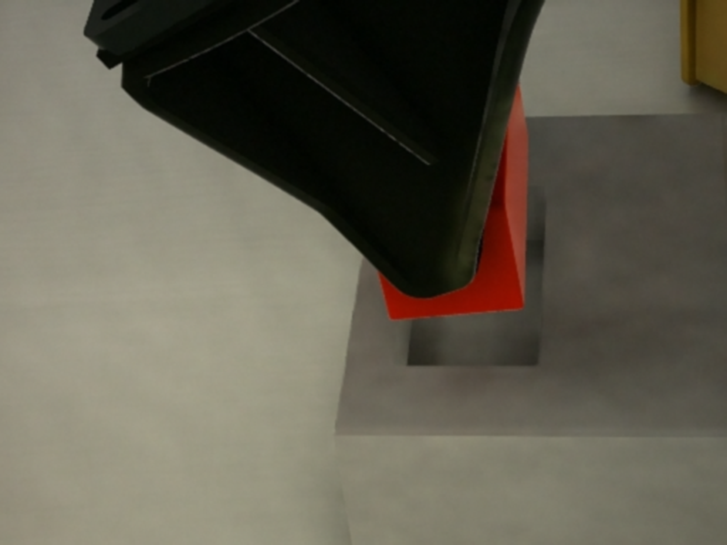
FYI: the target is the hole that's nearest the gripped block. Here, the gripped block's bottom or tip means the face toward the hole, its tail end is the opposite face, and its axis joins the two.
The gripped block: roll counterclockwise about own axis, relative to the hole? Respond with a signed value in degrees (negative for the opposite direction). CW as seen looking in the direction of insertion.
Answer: 1
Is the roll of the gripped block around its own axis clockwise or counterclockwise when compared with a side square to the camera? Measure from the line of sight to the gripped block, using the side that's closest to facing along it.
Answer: Clockwise
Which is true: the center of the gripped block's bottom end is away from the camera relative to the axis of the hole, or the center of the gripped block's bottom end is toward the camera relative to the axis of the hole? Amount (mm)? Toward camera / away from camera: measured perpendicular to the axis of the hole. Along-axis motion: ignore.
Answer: Toward, 8.2 mm
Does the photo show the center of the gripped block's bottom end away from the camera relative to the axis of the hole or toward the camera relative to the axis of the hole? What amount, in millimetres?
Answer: Toward, 8.2 mm
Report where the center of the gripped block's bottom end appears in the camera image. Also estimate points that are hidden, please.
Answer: (462, 226)
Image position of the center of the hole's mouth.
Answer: (473, 271)
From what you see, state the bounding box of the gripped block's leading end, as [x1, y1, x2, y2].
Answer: [389, 138, 528, 322]
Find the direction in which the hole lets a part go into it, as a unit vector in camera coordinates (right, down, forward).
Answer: [0.11, 0.74, 0.67]
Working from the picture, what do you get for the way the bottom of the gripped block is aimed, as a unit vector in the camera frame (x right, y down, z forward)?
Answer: [0.19, 0.73, 0.65]
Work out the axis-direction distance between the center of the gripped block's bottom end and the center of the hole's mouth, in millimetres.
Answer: 19.4 mm
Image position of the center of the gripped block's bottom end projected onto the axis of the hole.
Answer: (467, 198)
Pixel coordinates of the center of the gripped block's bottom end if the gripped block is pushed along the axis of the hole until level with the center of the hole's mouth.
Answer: (469, 299)
